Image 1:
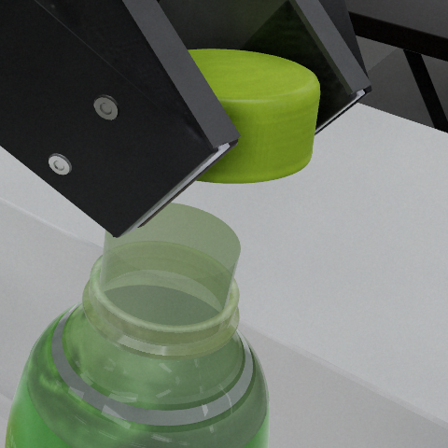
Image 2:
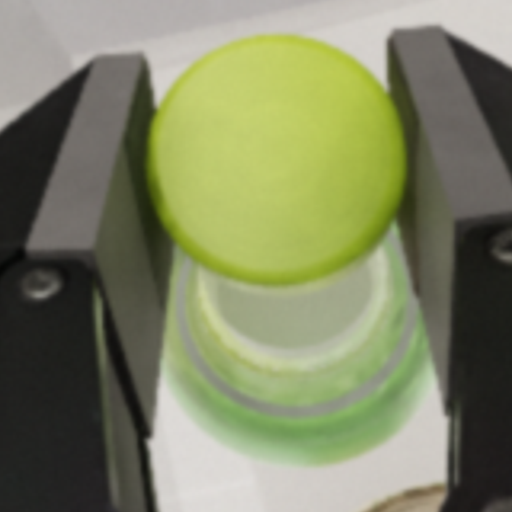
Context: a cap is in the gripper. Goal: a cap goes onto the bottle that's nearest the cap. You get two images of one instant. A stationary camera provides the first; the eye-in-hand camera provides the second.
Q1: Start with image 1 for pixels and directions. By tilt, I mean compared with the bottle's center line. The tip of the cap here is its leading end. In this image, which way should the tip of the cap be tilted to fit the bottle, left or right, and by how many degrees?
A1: Left, 6 degrees

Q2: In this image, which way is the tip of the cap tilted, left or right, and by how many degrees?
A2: Right, 6 degrees

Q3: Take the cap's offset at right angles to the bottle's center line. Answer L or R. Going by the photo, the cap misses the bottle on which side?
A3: R

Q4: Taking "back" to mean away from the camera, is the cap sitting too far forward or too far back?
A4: too far forward

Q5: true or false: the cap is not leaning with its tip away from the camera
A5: true

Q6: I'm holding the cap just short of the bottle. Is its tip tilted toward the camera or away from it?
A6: Toward the camera.

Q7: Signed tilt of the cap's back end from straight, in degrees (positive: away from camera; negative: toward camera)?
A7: +5°
